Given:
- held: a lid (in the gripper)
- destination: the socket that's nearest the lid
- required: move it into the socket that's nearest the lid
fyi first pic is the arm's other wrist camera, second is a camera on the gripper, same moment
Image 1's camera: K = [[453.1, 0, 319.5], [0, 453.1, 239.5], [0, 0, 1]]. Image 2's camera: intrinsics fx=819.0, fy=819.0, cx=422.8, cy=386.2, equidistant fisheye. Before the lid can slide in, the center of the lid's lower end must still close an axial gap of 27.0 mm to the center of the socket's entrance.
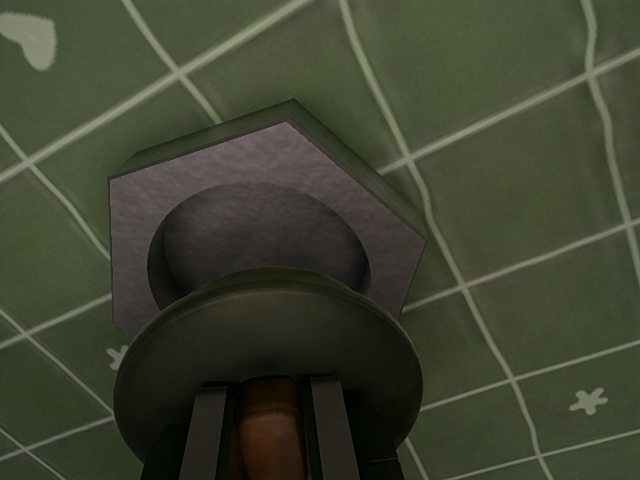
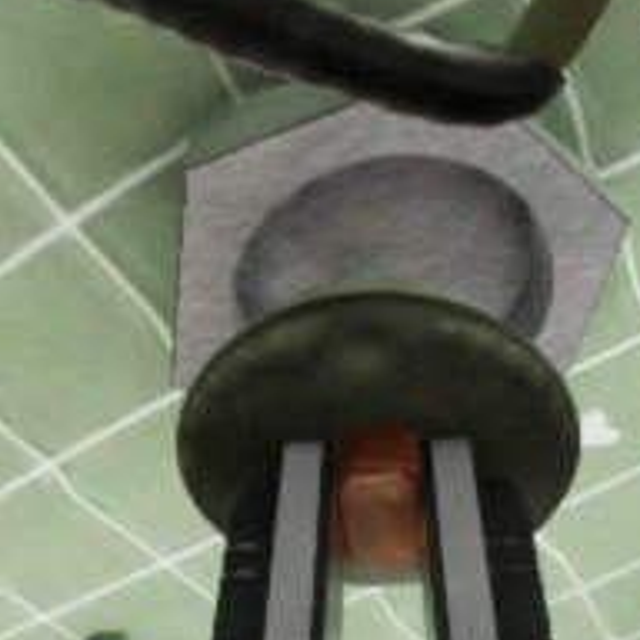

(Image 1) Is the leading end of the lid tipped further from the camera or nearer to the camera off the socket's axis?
further

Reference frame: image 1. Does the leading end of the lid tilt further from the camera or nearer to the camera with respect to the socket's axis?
further

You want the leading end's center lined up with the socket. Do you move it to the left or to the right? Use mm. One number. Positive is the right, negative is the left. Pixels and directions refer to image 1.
-6.9
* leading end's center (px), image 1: (273, 360)
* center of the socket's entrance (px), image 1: (259, 285)
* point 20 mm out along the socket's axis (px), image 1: (246, 335)
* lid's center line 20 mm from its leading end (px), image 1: (274, 439)
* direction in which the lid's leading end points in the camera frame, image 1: [-0.10, -0.49, 0.87]
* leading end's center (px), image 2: (377, 405)
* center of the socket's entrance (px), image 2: (395, 304)
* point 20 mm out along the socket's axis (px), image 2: (414, 374)
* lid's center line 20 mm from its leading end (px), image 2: (379, 503)
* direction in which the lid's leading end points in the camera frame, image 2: [-0.05, -0.67, 0.75]
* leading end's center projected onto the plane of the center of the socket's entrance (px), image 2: (357, 305)
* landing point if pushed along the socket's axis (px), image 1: (285, 287)
